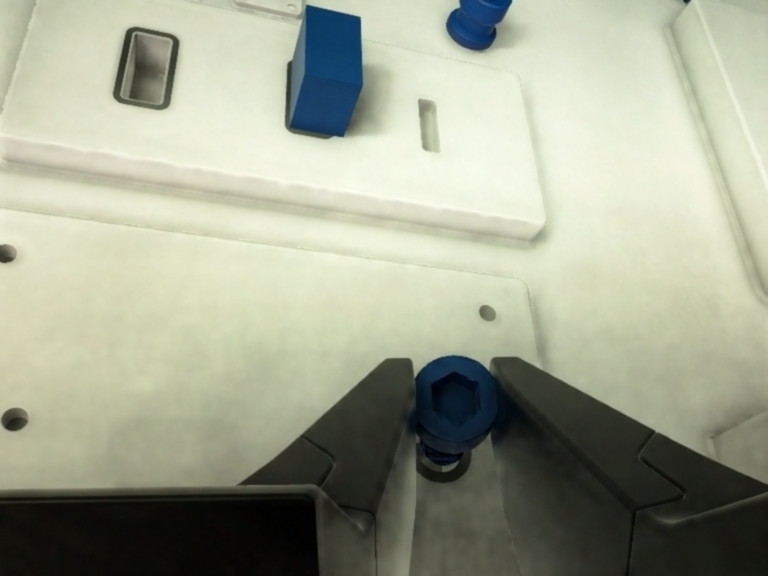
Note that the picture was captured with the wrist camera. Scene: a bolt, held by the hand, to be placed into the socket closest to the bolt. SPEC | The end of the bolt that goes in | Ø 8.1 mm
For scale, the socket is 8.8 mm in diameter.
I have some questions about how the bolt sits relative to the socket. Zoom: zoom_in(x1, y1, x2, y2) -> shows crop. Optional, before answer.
zoom_in(360, 290, 580, 510)
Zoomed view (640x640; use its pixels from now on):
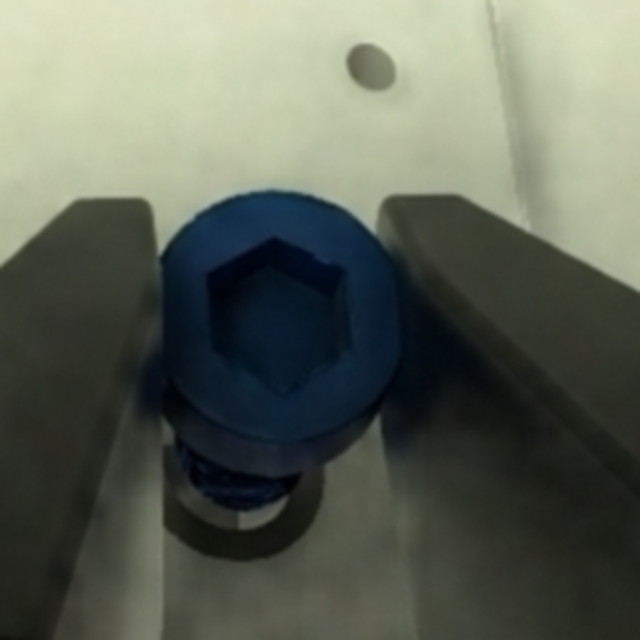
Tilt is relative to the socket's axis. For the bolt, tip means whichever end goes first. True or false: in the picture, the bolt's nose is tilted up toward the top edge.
True
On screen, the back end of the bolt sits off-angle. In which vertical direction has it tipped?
Down
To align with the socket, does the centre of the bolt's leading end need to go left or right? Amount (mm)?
Right, 0.5 mm
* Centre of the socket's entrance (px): [228, 459]
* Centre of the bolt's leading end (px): [241, 442]
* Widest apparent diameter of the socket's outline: 147 px
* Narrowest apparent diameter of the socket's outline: 126 px
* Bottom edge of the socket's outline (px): [231, 529]
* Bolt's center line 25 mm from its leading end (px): [273, 330]
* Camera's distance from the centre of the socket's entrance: 13.6 cm
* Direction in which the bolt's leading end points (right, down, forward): [0.01, 0.41, 0.91]
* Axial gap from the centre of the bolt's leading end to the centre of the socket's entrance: 3.5 mm
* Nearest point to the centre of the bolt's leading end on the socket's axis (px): [249, 439]
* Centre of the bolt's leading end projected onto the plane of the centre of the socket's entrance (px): [221, 462]
